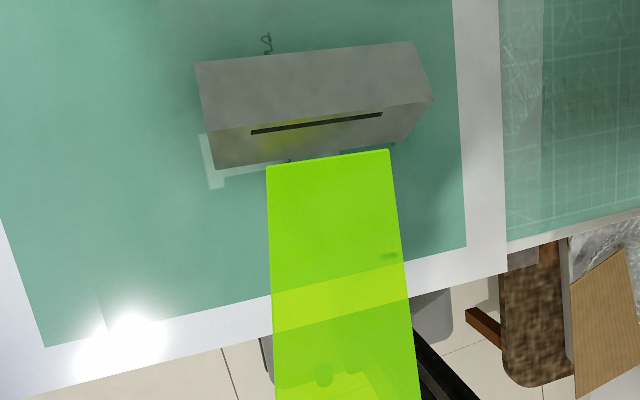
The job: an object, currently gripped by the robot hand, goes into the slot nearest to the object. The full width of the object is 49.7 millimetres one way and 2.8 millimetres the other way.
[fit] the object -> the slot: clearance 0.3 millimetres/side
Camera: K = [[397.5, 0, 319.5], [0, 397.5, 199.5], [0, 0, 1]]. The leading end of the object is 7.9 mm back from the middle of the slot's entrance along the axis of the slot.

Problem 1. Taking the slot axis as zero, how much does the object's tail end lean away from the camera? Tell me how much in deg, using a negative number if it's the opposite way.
+1

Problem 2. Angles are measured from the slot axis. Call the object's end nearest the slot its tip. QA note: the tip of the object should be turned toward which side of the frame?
Left

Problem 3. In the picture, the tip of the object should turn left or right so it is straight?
left

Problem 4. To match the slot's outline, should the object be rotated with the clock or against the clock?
with

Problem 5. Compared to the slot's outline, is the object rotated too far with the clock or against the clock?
against

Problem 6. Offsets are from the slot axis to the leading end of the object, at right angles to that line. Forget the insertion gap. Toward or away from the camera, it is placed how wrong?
Too far away from the camera

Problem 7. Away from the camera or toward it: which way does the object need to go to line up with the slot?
toward

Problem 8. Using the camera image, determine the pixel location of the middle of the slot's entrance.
(319, 122)

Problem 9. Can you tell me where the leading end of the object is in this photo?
(326, 158)

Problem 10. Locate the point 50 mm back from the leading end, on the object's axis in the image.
(336, 286)

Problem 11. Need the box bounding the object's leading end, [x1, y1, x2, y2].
[266, 148, 388, 168]

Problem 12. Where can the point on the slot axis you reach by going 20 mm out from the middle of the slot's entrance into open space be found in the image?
(332, 172)

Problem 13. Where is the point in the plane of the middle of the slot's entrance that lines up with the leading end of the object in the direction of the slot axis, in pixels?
(321, 140)

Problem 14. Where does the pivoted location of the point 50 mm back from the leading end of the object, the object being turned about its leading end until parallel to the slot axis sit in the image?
(360, 282)

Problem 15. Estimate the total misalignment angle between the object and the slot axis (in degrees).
10°
